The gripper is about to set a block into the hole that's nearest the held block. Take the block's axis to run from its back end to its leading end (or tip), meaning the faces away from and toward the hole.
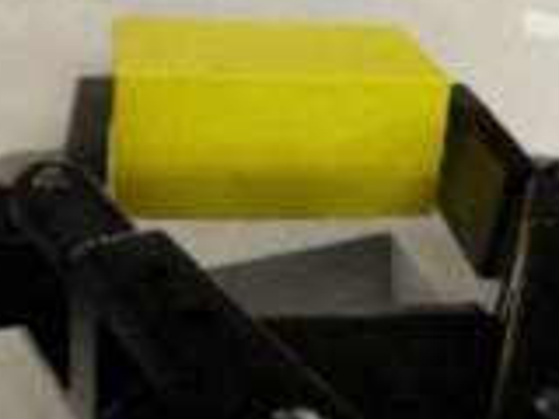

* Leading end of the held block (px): [266, 184]
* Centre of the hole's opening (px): [276, 293]
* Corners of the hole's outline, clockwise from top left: [124, 282], [391, 230], [441, 299], [135, 363]
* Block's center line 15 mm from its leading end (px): [273, 115]
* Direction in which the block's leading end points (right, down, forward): [-0.04, 0.94, 0.33]
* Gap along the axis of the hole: 26.2 mm
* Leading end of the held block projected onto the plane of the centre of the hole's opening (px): [276, 293]
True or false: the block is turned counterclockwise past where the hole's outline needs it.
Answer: False
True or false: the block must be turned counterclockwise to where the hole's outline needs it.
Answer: True
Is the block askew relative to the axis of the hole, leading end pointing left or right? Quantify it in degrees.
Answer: 10.8° left
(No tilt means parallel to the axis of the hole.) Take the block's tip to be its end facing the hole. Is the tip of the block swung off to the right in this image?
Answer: No.
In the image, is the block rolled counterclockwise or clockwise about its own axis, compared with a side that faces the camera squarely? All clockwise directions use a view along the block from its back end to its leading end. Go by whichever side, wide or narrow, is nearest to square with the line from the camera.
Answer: Counterclockwise
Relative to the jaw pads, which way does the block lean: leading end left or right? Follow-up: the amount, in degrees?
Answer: 0.3° left
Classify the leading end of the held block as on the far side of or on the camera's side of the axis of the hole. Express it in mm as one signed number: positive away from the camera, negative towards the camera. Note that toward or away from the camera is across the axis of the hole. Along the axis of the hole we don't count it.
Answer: 0.0
